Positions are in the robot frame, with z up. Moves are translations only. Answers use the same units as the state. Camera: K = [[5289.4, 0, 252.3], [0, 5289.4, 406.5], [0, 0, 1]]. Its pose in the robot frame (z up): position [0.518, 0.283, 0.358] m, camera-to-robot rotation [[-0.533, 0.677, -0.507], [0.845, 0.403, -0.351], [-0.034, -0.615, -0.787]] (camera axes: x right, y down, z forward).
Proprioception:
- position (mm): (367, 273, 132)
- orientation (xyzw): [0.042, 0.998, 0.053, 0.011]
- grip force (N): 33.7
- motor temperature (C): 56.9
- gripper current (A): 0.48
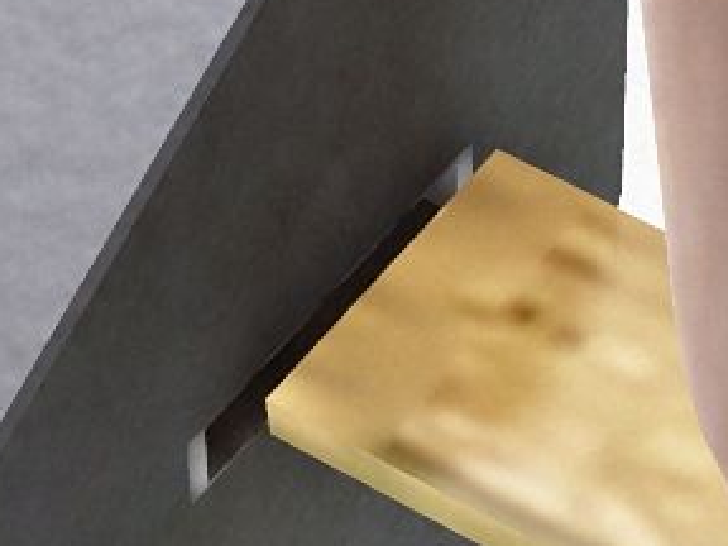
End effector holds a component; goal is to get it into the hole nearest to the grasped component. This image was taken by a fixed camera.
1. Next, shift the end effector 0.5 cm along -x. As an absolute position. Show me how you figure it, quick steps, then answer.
Now at (367, 273, 132)
Move by (-5, 0, 0)
x: 367 - 5 = 362
y: 273 + 0 = 273
z: 132 + 0 = 132
Answer: (362, 273, 132)

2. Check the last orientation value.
[0.042, 0.998, 0.053, 0.011]

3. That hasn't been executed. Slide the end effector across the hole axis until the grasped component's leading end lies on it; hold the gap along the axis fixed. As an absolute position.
(369, 273, 130)
